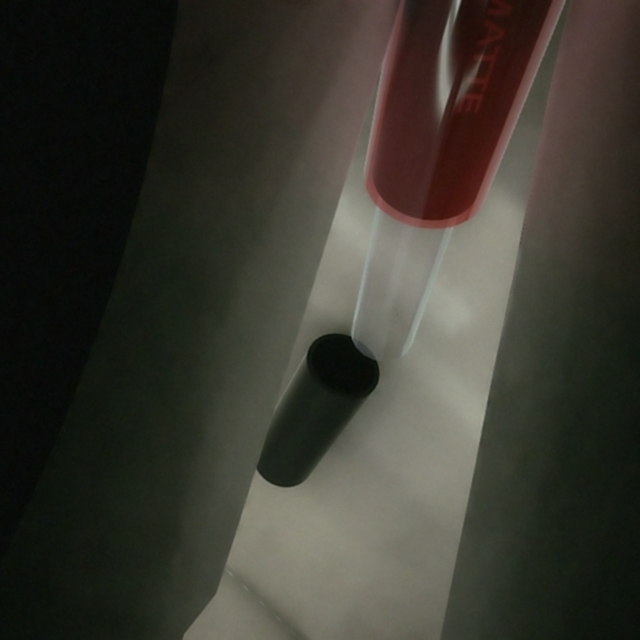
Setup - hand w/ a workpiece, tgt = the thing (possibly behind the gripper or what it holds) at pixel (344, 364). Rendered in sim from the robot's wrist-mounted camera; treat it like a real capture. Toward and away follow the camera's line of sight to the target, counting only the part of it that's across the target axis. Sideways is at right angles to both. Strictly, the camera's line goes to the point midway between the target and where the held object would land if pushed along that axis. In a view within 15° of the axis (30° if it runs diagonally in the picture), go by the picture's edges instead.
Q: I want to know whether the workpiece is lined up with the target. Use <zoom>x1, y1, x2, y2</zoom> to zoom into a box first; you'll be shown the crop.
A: <zoom>280, 180, 570, 470</zoom>
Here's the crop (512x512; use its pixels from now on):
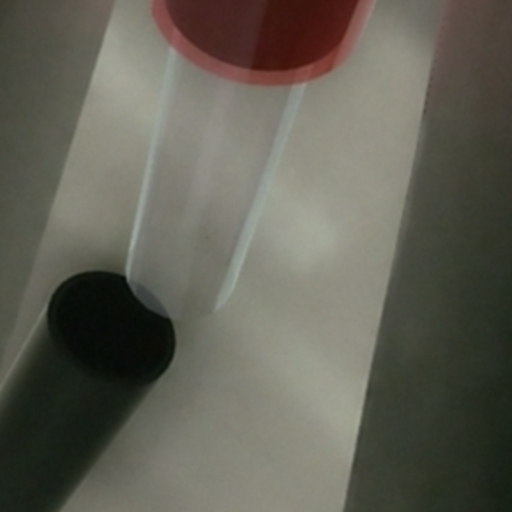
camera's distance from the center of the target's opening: 11.7 cm
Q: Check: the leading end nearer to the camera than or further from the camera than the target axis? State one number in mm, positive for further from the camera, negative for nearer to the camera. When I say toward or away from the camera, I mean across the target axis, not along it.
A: 2.5
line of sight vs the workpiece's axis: 32 degrees
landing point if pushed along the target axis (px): (145, 323)
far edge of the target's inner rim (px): (138, 288)
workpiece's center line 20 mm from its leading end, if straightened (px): (277, 131)
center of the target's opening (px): (113, 326)
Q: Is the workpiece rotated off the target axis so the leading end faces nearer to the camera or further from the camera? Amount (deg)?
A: further, 12 degrees
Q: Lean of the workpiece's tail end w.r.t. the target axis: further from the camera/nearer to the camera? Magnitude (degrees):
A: nearer, 12 degrees
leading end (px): (180, 272)
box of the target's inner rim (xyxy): [56, 276, 168, 378]
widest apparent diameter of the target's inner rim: 119 px
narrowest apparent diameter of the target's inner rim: 92 px
